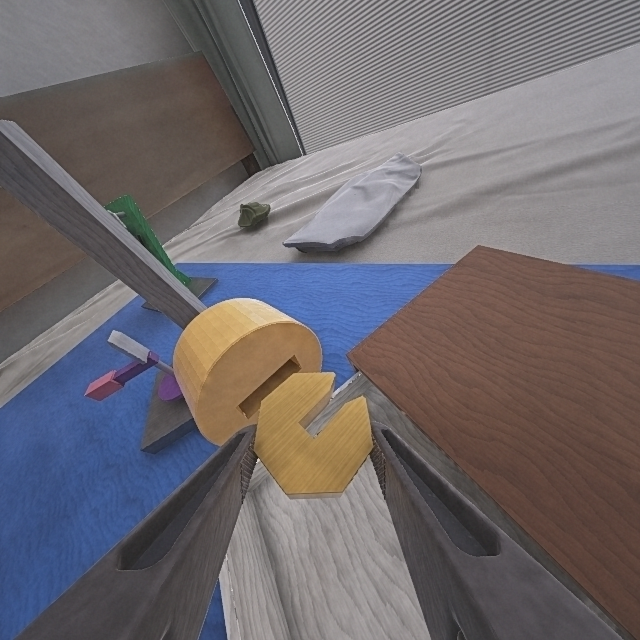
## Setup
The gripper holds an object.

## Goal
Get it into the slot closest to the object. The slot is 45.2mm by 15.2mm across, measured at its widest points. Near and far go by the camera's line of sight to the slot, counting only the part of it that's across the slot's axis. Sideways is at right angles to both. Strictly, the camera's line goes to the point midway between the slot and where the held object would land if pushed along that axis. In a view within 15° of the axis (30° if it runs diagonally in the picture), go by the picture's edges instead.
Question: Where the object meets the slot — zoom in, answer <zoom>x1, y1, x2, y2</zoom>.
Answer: <zoom>70, 210, 390, 530</zoom>
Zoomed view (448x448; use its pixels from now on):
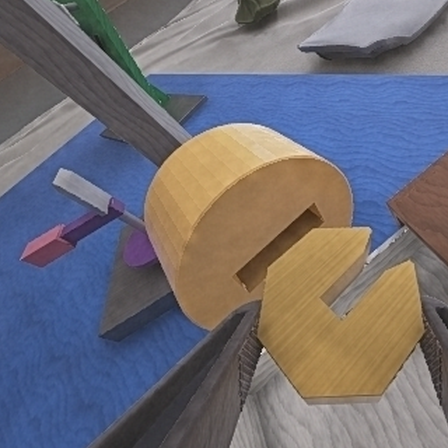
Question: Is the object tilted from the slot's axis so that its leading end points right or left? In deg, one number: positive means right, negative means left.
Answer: 0
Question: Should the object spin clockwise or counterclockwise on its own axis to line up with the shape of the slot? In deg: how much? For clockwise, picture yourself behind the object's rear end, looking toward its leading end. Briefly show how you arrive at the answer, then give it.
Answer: Across its leading end, its midline runs from x=267, y=280 to x=317, y=235
Matched to the slot, that would run from x=268, y=282 to x=317, y=233
So it's rolled about 8° clockwise
So: counterclockwise, 8°
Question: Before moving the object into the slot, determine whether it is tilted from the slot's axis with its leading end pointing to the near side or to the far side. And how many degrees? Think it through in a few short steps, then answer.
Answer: If it were straight, the object would be seen about 51° from end-on
It's seen about 65° from end-on
Its rear end leans 65 - 51 = 14° to the far side, so its leading end points to the near side
So: near side, 14°
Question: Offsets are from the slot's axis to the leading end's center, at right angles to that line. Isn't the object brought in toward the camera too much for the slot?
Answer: Yes
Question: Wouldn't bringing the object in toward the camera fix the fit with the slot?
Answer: No
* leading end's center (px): x=294, y=257
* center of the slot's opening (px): x=282, y=246
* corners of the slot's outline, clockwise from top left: x=231, y=277, x=314, y=202, x=324, y=221, x=249, y=293
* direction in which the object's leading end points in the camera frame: [-0.73, -0.49, 0.48]
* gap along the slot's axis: 29.6 mm
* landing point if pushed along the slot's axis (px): x=252, y=215
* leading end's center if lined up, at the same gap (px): x=323, y=287
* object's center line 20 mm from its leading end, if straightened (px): x=332, y=296
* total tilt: 14°
